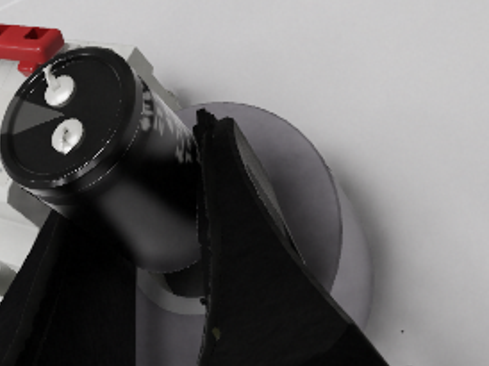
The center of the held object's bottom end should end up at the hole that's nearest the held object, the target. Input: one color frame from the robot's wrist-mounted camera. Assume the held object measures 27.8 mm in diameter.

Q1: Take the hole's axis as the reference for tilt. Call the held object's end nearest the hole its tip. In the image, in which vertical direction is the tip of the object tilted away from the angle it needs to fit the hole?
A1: Down
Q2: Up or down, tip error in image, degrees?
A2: Down 2°
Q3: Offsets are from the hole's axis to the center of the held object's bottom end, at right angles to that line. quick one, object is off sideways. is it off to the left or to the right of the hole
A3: to the right
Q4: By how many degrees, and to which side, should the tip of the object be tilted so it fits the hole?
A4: 2° to the left
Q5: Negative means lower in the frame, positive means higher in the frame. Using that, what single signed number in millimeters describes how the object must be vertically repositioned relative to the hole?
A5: +1.7 mm
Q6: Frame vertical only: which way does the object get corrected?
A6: Toward the top
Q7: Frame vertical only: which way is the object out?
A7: Toward the bottom
